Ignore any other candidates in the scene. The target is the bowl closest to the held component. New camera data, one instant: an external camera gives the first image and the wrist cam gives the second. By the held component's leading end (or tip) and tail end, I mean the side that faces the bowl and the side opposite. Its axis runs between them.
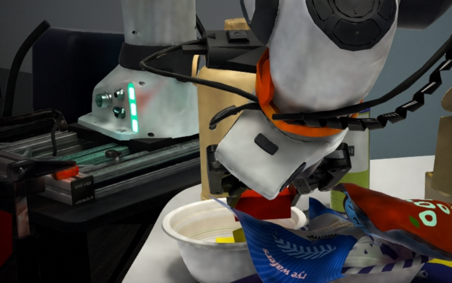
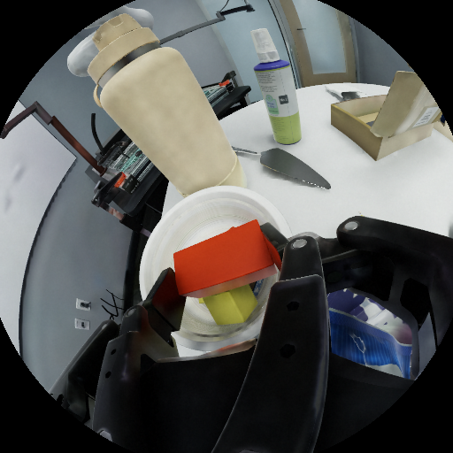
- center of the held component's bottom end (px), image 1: (261, 215)
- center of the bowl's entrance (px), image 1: (234, 219)
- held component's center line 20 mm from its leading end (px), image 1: (261, 197)
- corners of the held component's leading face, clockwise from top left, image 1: (232, 212), (287, 209), (291, 218), (235, 221)
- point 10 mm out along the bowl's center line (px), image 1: (233, 210)
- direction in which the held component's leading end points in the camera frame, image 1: [0.03, 0.97, 0.26]
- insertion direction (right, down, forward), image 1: [0.04, 0.97, 0.25]
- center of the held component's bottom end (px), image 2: (231, 268)
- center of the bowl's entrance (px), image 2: (200, 257)
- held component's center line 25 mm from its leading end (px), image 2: (216, 258)
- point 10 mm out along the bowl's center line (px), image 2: (194, 254)
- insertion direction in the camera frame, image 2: [0.37, 0.45, 0.81]
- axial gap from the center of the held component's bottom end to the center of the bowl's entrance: 10.2 mm
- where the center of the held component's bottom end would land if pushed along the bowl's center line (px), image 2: (236, 271)
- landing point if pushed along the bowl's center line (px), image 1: (261, 224)

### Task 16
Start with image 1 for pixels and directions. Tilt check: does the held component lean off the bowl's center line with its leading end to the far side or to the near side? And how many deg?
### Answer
0°

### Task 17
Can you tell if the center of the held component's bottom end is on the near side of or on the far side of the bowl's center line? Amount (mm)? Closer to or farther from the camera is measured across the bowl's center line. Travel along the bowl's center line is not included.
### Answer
near side, 19.3 mm

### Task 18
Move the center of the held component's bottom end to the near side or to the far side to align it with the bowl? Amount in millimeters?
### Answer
far side, 19.3 mm
